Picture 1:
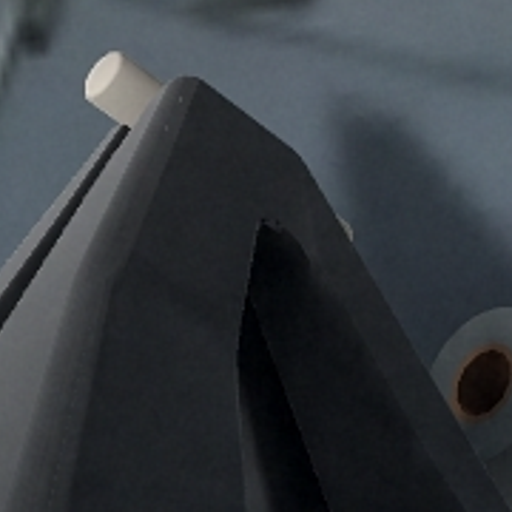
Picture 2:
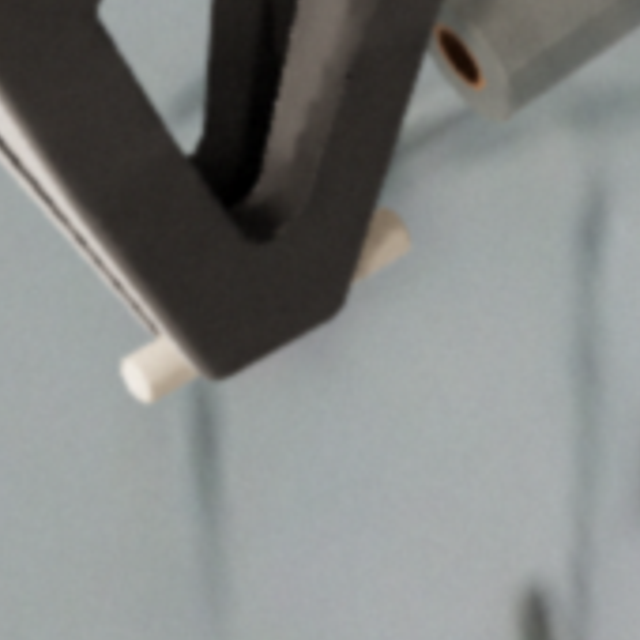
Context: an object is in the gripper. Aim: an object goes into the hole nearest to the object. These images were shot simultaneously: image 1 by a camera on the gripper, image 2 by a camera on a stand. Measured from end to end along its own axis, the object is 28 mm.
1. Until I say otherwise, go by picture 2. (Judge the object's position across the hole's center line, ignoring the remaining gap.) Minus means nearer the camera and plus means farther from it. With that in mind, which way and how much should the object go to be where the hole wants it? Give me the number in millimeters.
-2.7 mm

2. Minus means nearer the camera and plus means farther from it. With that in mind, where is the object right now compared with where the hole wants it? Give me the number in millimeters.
+2.7 mm

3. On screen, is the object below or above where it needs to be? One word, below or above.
below

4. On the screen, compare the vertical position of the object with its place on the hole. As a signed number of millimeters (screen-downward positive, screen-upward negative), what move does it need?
-9.1 mm

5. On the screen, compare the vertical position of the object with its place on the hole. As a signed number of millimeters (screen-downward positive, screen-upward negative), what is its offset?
+9.1 mm

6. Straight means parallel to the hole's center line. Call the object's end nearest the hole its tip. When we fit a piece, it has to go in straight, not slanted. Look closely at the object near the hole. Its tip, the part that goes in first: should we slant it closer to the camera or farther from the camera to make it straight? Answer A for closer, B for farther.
A

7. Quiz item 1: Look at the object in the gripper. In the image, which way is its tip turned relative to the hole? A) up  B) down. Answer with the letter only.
B
